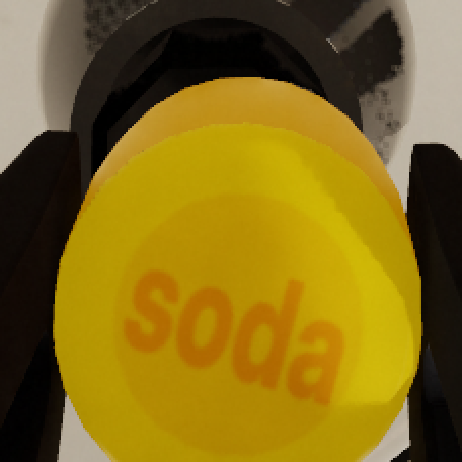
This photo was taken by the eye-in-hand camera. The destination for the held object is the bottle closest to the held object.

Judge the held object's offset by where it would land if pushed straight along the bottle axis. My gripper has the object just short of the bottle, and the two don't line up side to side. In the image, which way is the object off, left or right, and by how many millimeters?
Right, 3.0 mm
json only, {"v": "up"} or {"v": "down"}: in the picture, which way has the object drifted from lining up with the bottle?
{"v": "down"}
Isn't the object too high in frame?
No
